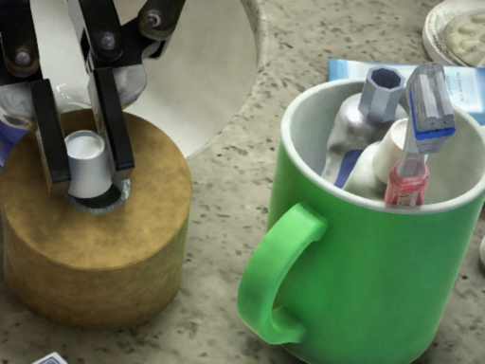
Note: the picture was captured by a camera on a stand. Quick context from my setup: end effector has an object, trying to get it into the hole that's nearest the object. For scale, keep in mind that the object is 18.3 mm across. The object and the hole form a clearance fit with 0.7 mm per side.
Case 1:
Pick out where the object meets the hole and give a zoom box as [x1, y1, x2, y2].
[40, 110, 160, 230]
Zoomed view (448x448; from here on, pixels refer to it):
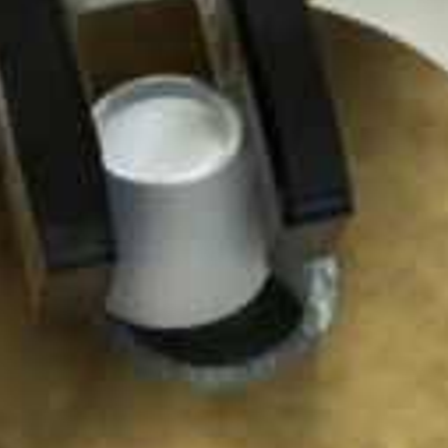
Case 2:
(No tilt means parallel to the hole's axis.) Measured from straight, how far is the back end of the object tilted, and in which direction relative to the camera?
13°, away from the camera
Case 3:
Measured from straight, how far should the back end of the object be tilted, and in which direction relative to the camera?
13°, toward the camera
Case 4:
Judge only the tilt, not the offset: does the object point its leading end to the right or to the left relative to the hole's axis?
Right
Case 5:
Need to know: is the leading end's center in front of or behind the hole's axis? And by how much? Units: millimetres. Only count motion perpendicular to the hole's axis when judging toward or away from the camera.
0 mm
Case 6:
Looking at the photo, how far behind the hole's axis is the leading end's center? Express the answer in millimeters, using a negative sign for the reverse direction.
0
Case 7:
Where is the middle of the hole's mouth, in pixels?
(211, 280)
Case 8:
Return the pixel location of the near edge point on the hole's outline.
(211, 367)
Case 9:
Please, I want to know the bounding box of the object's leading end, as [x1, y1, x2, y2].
[80, 199, 271, 332]
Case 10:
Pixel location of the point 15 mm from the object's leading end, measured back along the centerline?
(167, 151)
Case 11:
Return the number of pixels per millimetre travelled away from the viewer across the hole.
8.8
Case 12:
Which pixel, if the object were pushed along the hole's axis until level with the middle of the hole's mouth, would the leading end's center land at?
(176, 282)
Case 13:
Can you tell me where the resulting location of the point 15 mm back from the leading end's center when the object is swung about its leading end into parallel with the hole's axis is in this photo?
(175, 179)
